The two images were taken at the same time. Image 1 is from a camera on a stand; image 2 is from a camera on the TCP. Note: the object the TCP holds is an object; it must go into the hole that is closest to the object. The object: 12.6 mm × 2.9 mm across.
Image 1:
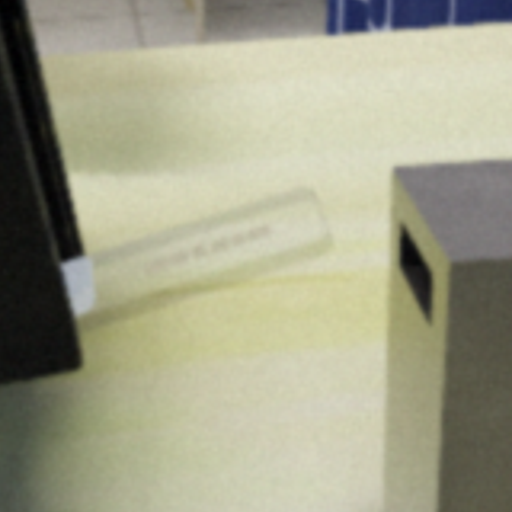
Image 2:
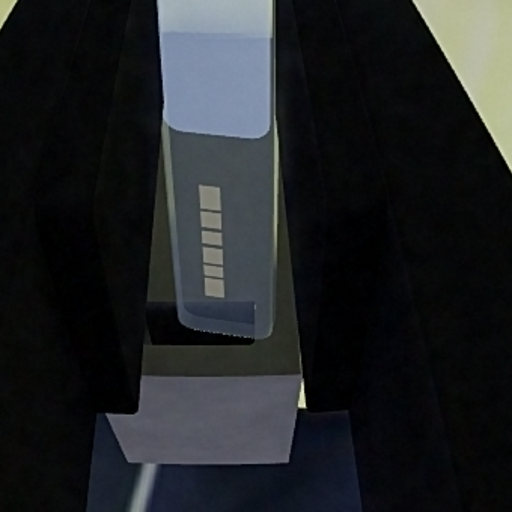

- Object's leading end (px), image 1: [323, 215]
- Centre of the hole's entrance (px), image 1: [415, 271]
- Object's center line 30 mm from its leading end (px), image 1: [114, 282]
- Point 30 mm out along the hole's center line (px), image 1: [196, 288]
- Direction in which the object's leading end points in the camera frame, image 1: [0.95, -0.31, 0.02]
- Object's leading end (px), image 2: [226, 328]
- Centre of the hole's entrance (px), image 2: [197, 323]
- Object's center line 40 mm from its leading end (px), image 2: [217, 66]
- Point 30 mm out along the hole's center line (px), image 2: [185, 209]
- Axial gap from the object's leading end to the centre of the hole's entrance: 12 mm
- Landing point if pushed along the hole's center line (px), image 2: [228, 364]
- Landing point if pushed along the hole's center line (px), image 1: [408, 209]

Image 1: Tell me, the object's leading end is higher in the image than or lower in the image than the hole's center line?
Higher

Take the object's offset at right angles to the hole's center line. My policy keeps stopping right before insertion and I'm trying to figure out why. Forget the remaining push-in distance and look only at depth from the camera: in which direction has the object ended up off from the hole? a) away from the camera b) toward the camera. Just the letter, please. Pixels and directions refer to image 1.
a

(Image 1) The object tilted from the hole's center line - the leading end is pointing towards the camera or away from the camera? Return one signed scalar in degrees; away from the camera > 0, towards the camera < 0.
-7

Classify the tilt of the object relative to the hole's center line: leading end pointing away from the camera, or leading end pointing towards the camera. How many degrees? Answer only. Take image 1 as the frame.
Towards, 7°

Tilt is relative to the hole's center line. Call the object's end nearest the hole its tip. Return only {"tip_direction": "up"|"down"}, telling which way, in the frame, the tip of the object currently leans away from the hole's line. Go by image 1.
{"tip_direction": "up"}

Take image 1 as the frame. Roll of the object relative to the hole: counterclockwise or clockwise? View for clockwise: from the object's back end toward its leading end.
Clockwise

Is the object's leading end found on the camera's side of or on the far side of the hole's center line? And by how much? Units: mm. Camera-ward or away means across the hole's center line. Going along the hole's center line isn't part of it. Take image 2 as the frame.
Camera's side, 8 mm

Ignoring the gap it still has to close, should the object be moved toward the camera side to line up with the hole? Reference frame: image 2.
No
